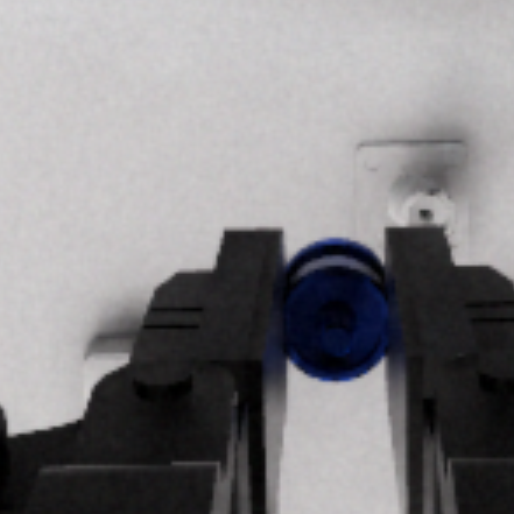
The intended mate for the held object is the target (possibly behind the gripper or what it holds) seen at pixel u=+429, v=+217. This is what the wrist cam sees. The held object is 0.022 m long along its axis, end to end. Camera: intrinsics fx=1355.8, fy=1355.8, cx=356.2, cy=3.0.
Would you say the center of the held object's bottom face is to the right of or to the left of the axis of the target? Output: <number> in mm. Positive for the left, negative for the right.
16.5

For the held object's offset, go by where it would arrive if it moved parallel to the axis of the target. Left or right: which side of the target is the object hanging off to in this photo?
left

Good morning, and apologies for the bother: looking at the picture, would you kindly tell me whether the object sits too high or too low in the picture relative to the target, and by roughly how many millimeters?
Too low, by 4.0 mm

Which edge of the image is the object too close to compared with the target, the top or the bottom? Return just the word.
bottom

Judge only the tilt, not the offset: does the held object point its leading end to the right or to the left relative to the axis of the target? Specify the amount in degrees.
6° right

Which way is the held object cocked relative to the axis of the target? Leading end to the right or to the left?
right

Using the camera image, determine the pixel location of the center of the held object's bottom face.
x=335, y=295

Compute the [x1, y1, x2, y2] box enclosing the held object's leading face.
[277, 236, 393, 353]

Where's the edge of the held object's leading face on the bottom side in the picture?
x=335, y=353

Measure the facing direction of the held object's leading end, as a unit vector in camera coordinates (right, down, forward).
[-0.02, -0.01, 1.00]

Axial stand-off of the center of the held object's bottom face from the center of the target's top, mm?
Unclear from nearly end-on: roughly 22 to 43 mm. A look from the side would settle it.

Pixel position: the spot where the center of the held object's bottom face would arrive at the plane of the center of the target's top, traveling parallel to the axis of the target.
x=315, y=248

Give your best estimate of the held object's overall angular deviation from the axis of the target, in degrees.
6
